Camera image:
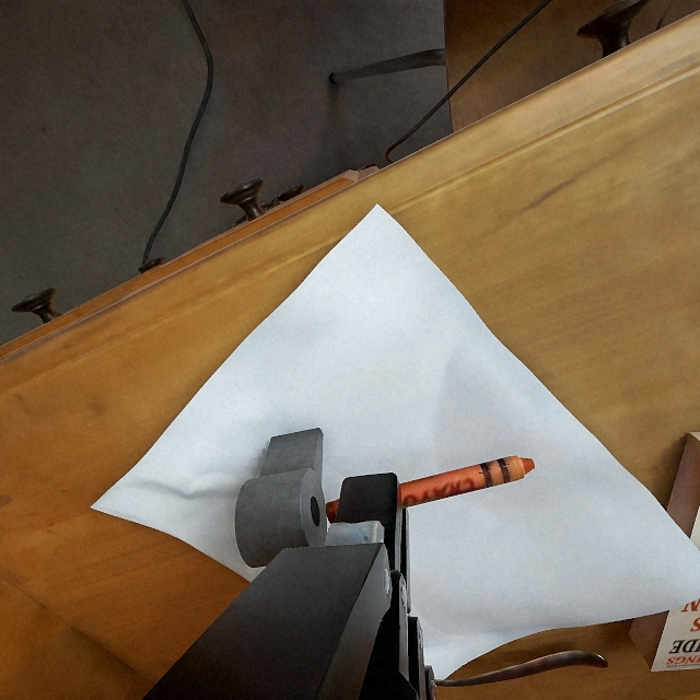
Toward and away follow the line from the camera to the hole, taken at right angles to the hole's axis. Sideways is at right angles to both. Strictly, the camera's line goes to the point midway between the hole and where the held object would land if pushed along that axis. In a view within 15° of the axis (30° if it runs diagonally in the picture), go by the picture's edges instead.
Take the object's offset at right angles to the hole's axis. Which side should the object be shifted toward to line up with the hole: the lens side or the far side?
the far side

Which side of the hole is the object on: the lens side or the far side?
the lens side

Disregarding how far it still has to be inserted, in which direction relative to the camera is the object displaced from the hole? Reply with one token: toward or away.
toward

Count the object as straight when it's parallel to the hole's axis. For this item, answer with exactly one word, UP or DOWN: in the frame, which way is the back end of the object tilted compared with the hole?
UP

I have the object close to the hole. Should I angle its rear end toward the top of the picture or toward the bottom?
Bottom

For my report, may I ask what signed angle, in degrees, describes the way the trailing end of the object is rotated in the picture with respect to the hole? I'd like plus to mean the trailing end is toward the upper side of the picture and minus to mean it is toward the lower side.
+4°

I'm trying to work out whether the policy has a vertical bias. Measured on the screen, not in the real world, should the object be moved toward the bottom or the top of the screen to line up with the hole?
Top
